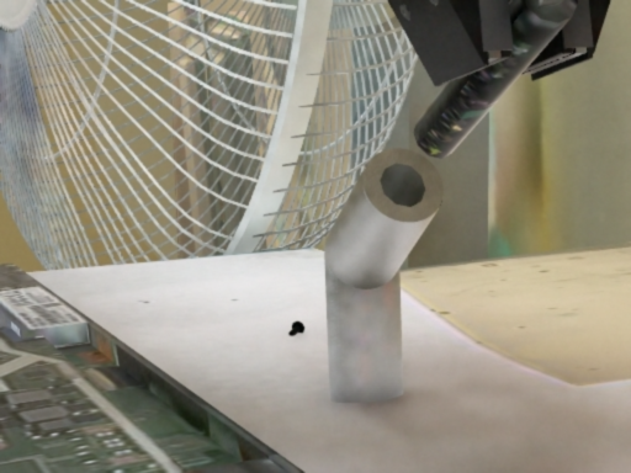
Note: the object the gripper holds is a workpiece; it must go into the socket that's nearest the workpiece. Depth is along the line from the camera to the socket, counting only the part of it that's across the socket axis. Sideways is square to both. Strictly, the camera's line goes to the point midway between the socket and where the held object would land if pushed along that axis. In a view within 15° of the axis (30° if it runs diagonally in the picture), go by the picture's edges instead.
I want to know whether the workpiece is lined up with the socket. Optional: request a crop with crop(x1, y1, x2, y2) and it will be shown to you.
crop(330, 10, 560, 240)
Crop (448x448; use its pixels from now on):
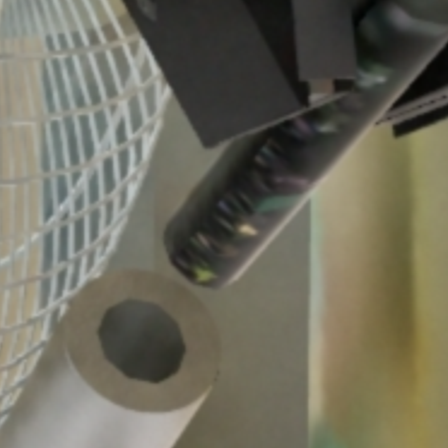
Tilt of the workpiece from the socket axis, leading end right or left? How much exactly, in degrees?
4° left
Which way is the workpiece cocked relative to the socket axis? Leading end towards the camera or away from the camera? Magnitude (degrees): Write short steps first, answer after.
If it were straight, the workpiece would be seen about 34° from end-on
It's seen about 29° from end-on
Its back end leans 34 - 29 = 5° towards the camera, so its leading end points away from the camera
=> 5° away
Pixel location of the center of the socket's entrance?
(143, 340)
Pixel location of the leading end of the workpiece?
(202, 248)
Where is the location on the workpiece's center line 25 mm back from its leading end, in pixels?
(275, 162)
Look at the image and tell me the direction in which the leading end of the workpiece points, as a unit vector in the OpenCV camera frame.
[-0.24, 0.32, 0.92]
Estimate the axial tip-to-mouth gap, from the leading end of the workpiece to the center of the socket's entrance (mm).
22.9
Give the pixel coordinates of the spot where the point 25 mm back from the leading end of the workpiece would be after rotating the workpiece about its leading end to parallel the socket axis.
(270, 137)
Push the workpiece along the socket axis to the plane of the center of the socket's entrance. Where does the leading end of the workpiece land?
(148, 338)
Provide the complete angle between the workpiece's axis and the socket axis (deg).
7
